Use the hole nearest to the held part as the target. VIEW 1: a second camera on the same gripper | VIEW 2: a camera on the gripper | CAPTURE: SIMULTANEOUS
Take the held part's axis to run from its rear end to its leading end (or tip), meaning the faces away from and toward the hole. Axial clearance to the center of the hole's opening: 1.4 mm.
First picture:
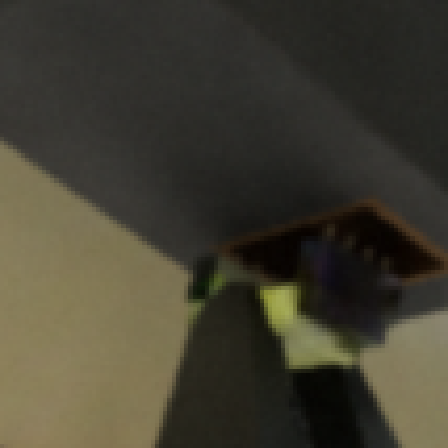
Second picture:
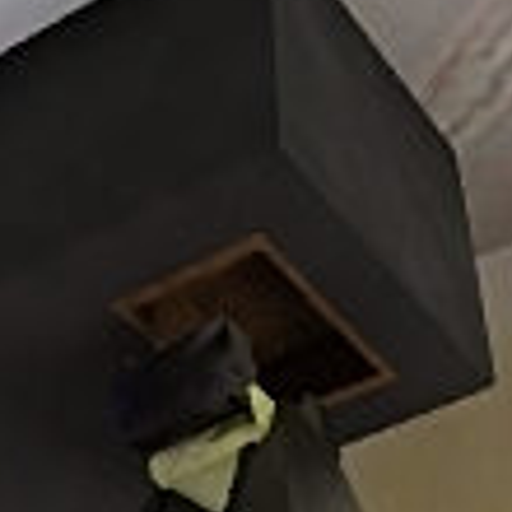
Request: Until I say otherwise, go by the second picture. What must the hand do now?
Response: Tilt the held part's rear end 8° left, pivoting on its leading end. Twist it 3° counterclockwise, as seen from its rear end. Move the held part 3 mm right and 2 mm to the near side. Then guide it straight in.
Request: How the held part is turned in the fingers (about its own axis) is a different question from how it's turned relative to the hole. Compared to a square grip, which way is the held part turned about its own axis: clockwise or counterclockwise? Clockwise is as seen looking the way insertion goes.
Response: Clockwise
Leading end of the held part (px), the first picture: x=302, y=252
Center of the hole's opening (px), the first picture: x=335, y=258
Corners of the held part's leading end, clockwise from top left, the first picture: x=215, y=243, x=331, y=224, x=390, y=260, x=275, y=277
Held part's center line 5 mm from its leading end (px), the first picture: x=291, y=301
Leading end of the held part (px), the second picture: x=221, y=377
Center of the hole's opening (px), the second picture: x=259, y=343
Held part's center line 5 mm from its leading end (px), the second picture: x=231, y=428
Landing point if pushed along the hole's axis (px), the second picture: x=221, y=363
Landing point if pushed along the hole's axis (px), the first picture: x=304, y=240
